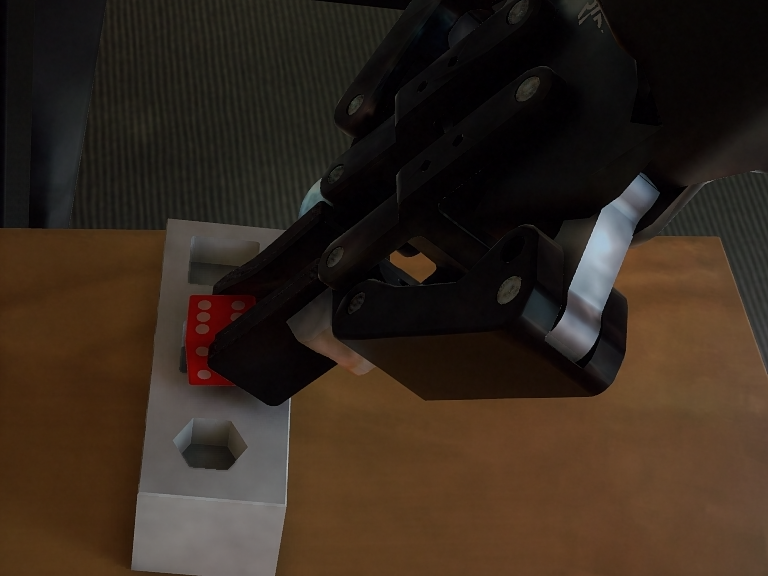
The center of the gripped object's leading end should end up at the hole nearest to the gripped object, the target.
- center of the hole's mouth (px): (217, 349)
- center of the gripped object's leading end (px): (223, 363)
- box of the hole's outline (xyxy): [178, 319, 255, 378]
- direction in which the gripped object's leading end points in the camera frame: [-0.01, 0.71, 0.70]
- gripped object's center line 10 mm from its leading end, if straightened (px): (226, 332)
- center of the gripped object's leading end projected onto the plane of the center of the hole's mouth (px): (222, 373)
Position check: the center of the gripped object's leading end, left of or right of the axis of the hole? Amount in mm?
right, 1.7 mm
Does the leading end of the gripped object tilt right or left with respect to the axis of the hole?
right
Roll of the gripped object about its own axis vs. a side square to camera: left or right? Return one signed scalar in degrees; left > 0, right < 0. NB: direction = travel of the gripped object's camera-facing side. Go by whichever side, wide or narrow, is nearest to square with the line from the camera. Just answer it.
6
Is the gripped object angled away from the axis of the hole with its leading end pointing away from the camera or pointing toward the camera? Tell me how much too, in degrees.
0°
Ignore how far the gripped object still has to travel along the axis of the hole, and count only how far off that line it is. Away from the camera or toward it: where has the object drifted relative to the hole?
Toward it
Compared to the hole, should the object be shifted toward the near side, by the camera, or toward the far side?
Toward the far side, 7.5 mm.
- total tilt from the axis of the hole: 7°
